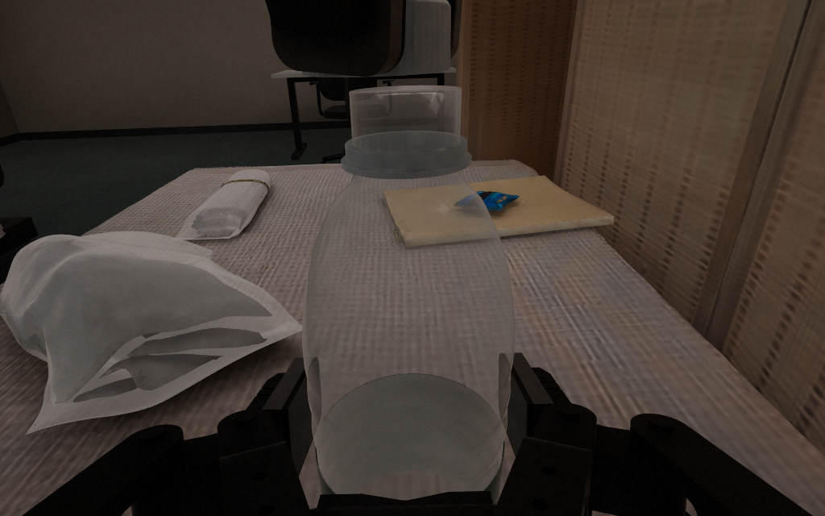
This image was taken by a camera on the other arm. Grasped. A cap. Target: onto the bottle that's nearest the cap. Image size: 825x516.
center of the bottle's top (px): (405, 89)
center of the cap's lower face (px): (376, 72)
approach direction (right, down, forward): [0.02, 0.91, 0.42]
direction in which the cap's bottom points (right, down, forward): [0.03, 0.91, 0.42]
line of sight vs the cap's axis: 87°
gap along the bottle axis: 4.2 mm
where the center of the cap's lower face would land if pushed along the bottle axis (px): (378, 93)
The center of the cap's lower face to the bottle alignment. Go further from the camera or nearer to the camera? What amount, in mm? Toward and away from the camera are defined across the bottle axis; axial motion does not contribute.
Can't tell exactly from this view: somewhere between 4.0 mm further and 15.0 mm further. I'd look again from closer, or from another side.
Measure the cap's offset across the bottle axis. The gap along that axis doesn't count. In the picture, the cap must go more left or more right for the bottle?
More right
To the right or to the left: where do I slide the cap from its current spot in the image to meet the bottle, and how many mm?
To the right, 6.2 mm
